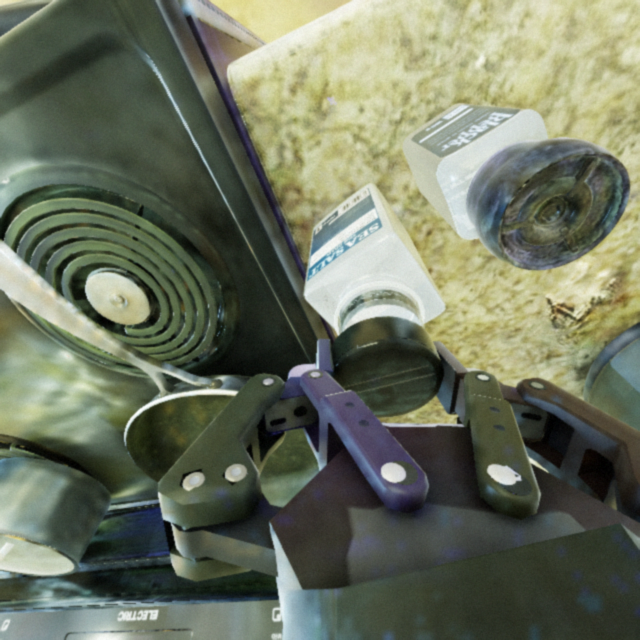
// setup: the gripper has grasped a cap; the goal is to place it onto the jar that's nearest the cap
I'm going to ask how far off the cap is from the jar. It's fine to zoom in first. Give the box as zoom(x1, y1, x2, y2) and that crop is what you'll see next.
zoom(280, 210, 480, 410)
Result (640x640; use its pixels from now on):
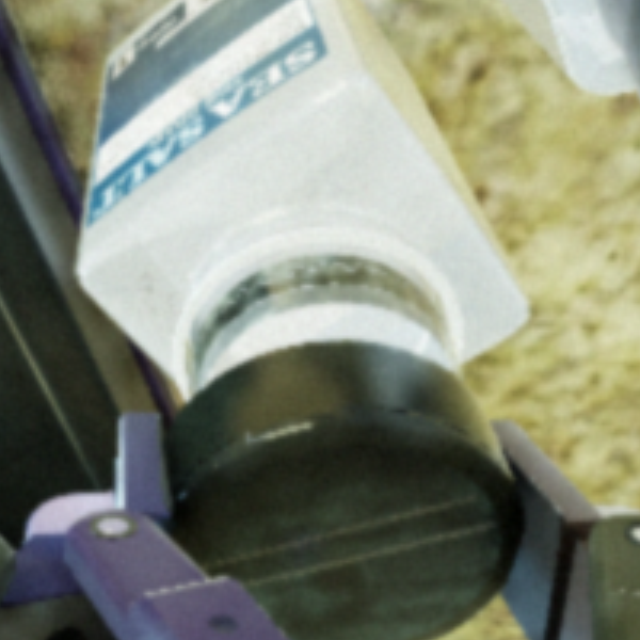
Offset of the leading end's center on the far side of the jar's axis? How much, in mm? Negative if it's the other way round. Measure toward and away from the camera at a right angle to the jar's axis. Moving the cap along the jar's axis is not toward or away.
-2
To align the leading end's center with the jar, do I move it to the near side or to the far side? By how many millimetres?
far side, 2 mm
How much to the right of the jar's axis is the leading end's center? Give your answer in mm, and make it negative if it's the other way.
-3
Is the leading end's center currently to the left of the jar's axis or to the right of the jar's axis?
left
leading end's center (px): (322, 469)
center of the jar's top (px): (326, 407)
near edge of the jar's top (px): (306, 298)
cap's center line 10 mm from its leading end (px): (331, 513)
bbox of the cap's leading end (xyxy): [158, 337, 490, 577]
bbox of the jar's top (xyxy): [192, 296, 465, 502]
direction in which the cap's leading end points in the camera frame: [0.02, -0.61, 0.80]
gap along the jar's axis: 18 mm
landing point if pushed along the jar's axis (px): (309, 400)
